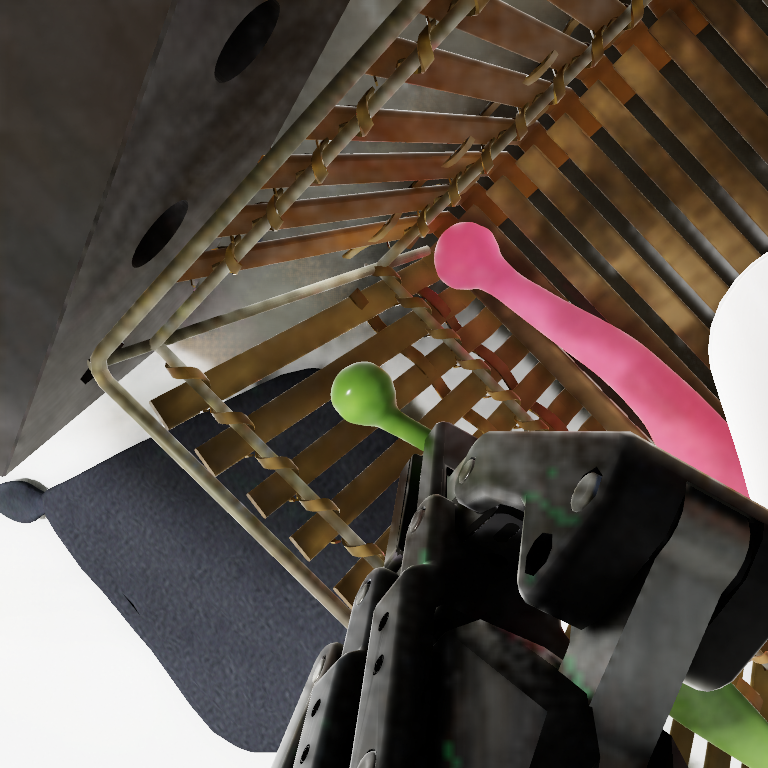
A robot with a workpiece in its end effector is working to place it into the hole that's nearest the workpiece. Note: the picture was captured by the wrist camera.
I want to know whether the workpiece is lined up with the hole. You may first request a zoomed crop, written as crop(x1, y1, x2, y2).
crop(130, 110, 520, 500)
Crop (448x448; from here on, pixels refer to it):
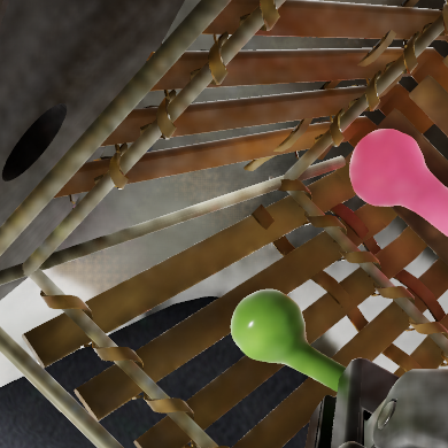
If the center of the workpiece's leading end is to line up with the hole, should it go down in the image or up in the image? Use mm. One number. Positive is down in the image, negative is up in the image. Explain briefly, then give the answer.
Leading end at (240, 301), hole at (34, 142)
Gap along the axis ≈ 54.5 mm
Pushed straight in, it lands at (39, 128)
Its miss has a component of 14.4 px up in the image
Scale that way ≈ 4.82 px/mm
Offset = 14.4 / 4.82 = 3.0 mm
=> 3.0
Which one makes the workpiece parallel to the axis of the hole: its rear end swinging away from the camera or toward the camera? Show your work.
If it were straight, the workpiece would be seen about 90° from end-on
It's seen about 92° from end-on
Its rear end leans 92 - 90 = 2° away from the camera, so its leading end points toward the camera
=> Toward
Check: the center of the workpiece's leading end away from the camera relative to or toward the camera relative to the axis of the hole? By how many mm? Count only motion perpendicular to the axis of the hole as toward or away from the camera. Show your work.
Leading end at (240, 301), hole at (34, 142)
Gap along the axis ≈ 54.5 mm
Pushed straight in, it lands at (39, 128)
Its miss has a component of 6.3 px toward the camera
Scale that way ≈ 1.35 px/mm
Offset = 6.3 / 1.35 = 4.7 mm
=> 4.7 mm toward
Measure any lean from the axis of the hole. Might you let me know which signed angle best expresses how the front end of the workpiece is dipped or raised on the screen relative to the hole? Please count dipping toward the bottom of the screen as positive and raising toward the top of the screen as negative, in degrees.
-2°
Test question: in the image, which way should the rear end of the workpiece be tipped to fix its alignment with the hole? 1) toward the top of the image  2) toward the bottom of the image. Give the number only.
1
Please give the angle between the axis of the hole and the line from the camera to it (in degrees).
75
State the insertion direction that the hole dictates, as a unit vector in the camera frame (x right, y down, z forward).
[-0.76, -0.65, -0.04]
